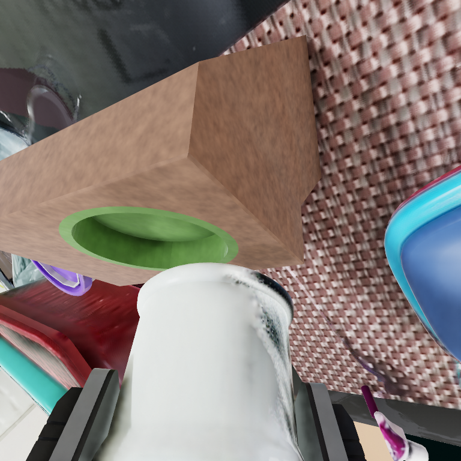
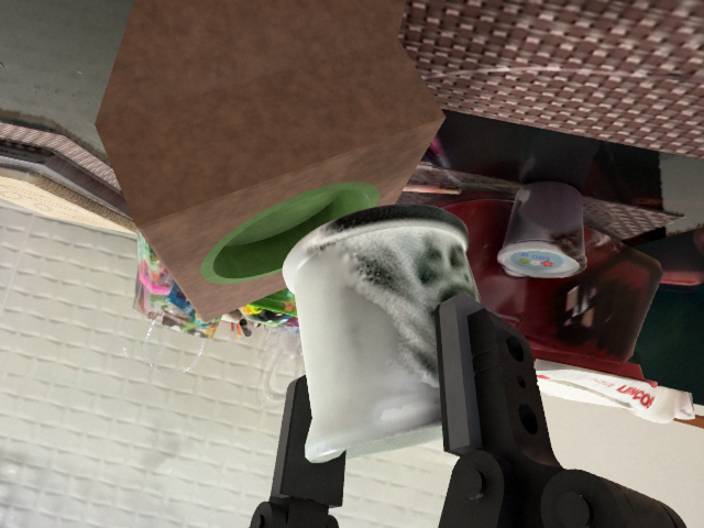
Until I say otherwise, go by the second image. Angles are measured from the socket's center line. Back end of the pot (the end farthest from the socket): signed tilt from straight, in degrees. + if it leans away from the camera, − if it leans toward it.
-13.2°

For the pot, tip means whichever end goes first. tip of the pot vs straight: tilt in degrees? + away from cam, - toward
+13.2°

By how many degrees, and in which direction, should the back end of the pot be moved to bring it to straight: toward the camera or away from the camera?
13.2°, away from the camera

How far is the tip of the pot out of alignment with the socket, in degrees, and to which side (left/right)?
14.0 degrees, right

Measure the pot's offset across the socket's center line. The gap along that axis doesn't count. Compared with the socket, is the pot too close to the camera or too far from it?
Too close

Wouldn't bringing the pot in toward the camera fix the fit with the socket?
No

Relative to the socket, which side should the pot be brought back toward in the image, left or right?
Left
